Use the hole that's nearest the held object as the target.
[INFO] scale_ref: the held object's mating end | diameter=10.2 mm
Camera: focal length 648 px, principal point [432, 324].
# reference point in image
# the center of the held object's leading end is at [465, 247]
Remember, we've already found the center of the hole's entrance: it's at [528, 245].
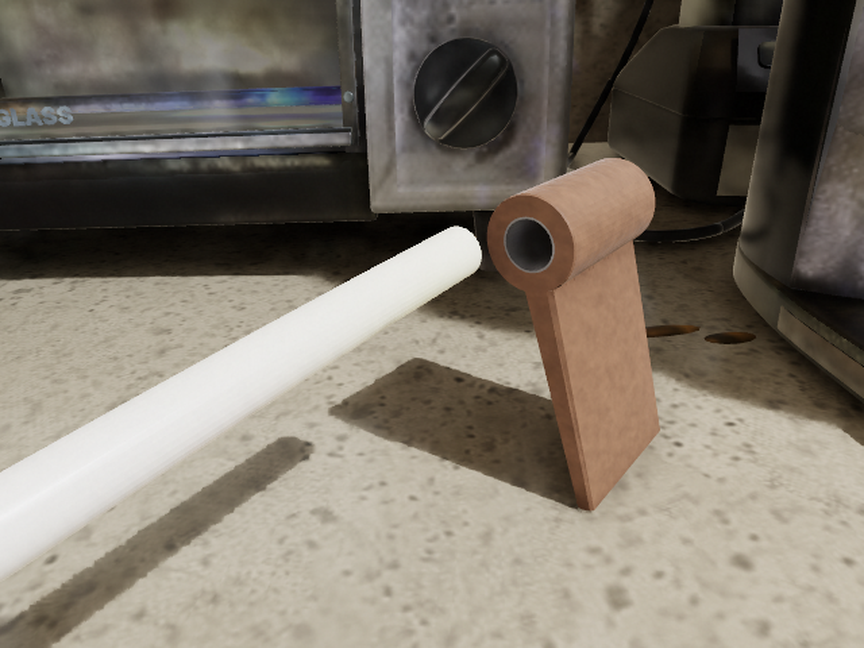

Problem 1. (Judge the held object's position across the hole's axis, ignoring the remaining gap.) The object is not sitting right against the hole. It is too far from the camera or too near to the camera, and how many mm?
Too far from the camera, by 4 mm.
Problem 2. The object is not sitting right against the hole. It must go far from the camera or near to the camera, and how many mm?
Near to the camera, by 4 mm.
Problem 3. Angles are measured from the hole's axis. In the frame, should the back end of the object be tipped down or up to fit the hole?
up
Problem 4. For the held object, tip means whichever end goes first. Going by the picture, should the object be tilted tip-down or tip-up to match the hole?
tip-down
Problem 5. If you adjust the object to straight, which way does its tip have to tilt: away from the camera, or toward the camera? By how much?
Away from the camera, 3 degrees
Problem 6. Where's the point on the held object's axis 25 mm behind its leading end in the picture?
[379, 296]
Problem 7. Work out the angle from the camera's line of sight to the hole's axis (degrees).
36
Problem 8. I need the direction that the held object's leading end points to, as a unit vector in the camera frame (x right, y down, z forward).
[0.64, -0.42, 0.65]
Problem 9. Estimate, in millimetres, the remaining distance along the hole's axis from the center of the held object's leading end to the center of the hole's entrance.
14 mm
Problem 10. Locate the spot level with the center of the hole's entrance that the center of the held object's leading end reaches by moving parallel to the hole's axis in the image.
[504, 229]
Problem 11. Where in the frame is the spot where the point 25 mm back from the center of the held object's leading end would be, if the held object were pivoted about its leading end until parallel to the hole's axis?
[379, 287]
